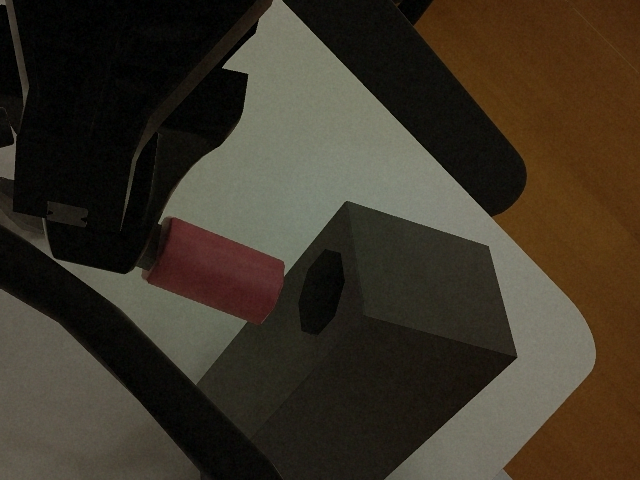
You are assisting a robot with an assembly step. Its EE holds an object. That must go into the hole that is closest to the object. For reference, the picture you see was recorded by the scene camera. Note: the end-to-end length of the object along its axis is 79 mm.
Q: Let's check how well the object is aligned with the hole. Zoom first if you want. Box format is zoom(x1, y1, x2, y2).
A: zoom(70, 170, 380, 480)
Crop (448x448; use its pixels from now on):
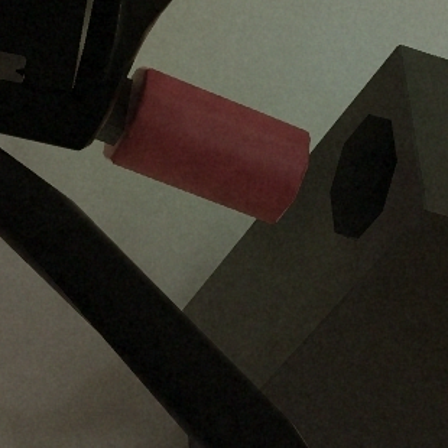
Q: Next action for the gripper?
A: Tilt the object's back end 6 degrees down in the image and 7 degrees closer to the camera, pivoting on its leading end. Move the object 3.8 mm up in the image and 6.4 mm closer to the camera. Then push it straight in.
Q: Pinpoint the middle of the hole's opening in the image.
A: [362, 176]
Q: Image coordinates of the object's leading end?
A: [289, 177]
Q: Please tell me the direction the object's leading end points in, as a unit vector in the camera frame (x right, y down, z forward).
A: [0.87, 0.36, 0.33]
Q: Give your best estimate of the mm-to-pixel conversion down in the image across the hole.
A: 5.2
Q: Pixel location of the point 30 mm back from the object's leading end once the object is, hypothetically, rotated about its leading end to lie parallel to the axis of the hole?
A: [146, 138]
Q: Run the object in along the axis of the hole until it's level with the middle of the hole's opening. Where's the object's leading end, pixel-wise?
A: [343, 191]
